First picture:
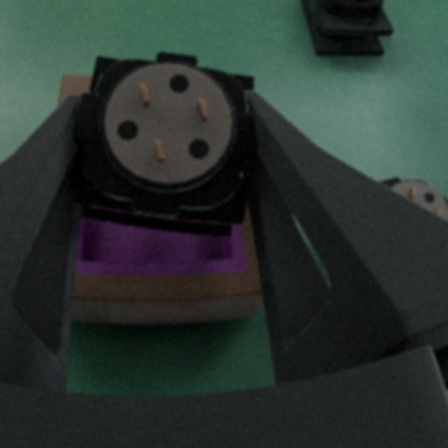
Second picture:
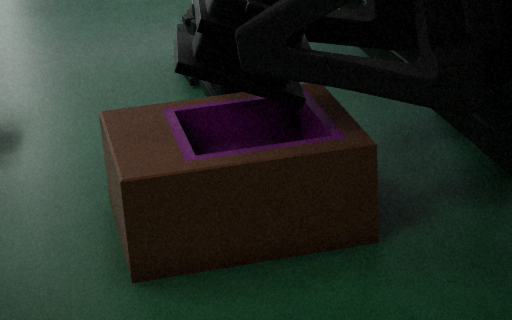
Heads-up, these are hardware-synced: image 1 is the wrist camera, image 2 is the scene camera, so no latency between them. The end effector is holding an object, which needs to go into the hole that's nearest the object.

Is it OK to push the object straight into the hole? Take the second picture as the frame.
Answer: No. Swing the object's top 21° left and 3° to the near side, pivoting on its leading end. Roll it 9° counterclockwise, as seen from its top. Move the object 3.9 mm right and 2.0 mm to the near side. Then slide it straight in.

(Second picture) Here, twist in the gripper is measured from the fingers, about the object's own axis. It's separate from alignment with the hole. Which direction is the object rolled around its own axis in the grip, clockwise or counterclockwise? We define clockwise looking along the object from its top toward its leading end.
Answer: Clockwise
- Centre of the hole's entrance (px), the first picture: (152, 192)
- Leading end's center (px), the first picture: (163, 153)
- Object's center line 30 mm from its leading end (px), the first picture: (167, 127)
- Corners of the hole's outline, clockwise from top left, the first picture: (85, 130), (215, 130), (233, 258), (74, 260)
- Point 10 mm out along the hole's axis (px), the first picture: (153, 177)
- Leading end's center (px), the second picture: (235, 73)
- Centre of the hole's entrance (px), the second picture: (250, 122)
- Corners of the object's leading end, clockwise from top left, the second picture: (173, 40), (289, 74), (302, 109), (174, 72)
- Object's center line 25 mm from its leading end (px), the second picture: (257, 4)
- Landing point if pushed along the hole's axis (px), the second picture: (238, 121)
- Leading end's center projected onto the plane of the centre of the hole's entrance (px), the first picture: (161, 182)
